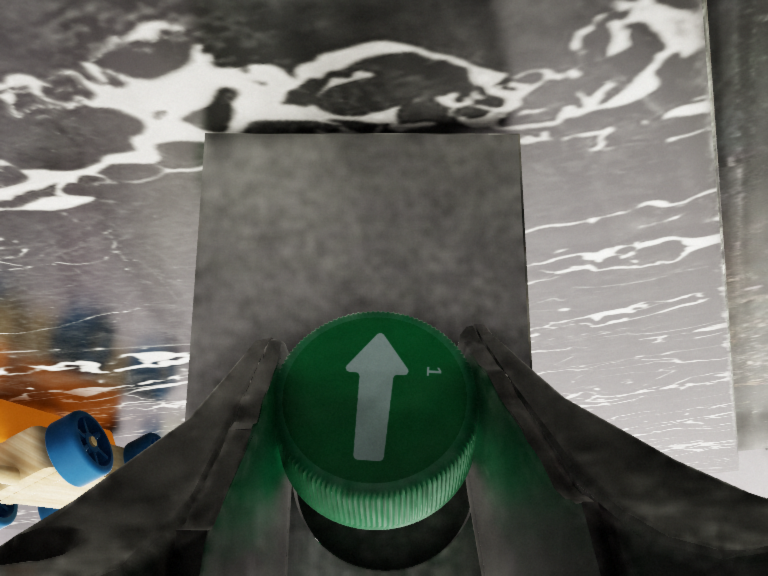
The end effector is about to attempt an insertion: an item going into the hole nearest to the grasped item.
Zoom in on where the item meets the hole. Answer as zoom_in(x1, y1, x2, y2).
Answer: zoom_in(240, 256, 560, 576)
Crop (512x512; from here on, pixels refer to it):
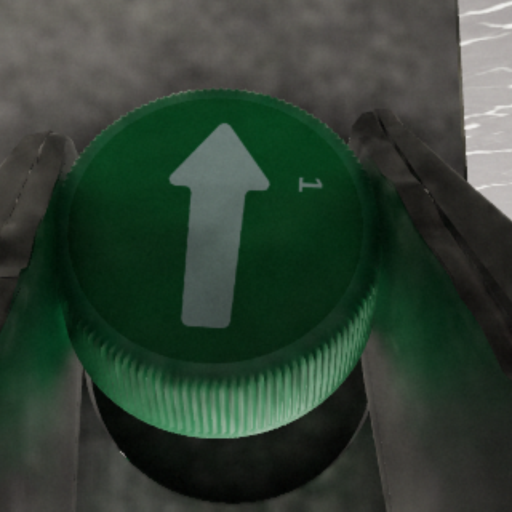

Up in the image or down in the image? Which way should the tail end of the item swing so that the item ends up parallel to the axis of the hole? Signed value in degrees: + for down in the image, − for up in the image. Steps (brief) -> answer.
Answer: Leading end at (219, 285)
10 mm back along its center line: (216, 238)
If it were straight, that would be at (219, 267)
The difference has a component of 29.4 px up in the image
At about 11.19 px/mm, that's 29.4 / 11.19 = 2.6 mm
Its tail end leans asin(2.6 / 10) = 15° that way, so its leading end points down in the image
Final answer: 15

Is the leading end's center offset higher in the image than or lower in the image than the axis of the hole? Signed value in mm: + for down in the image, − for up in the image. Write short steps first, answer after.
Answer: Leading end at (219, 285), hole at (232, 348)
Gap along the axis ≈ 22.9 mm
Pushed straight in, it lands at (220, 320)
Its miss has a component of 28.0 px up in the image
Scale that way ≈ 9.23 px/mm
Offset = 28.0 / 9.23 = 3.0 mm
Final answer: -3.0

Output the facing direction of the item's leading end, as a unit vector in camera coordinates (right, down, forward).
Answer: [0.02, 0.56, 0.83]

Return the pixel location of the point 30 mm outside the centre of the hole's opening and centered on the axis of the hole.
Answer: (234, 306)
